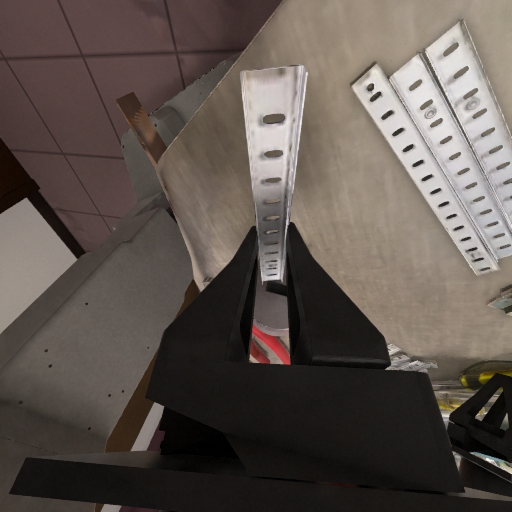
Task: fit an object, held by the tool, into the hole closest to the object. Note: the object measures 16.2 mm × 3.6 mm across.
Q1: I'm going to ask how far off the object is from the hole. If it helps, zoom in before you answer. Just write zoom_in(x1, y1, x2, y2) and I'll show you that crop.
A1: zoom_in(230, 220, 330, 320)
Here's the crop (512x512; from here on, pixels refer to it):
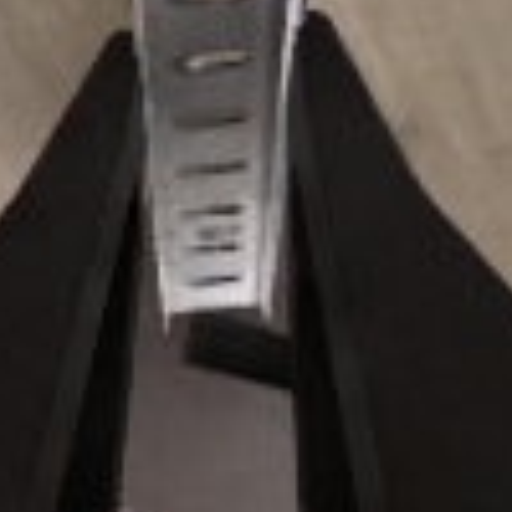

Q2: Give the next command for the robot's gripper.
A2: Tilt the object's back end 2.1 degrees closer to the camera, pivoting on its leading end. Turn it 20.9 degrees clockwise, as seen from its back end. Shift the object 7 mm right. Then guide it straight in.

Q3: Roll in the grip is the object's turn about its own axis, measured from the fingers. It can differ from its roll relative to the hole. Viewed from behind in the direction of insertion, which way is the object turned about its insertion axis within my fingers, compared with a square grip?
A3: Anticlockwise

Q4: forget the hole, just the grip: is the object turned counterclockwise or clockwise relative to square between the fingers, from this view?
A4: counterclockwise

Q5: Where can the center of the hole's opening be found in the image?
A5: (256, 355)

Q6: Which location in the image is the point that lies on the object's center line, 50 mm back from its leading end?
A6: (215, 183)

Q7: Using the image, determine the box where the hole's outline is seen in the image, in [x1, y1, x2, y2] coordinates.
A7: [189, 315, 324, 396]

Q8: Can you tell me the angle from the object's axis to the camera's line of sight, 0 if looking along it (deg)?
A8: 18.8 degrees

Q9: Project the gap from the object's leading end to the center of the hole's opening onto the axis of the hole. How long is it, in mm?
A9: Unclear from this far: probably 12 to 35 mm. A closer look would help.

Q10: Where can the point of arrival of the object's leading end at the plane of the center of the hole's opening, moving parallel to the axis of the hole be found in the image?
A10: (213, 343)

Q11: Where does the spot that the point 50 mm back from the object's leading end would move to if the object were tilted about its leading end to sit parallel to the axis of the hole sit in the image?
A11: (224, 198)

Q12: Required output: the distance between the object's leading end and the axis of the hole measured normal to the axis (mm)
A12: 7 mm

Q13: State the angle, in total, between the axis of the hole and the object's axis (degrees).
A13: 2.5 degrees
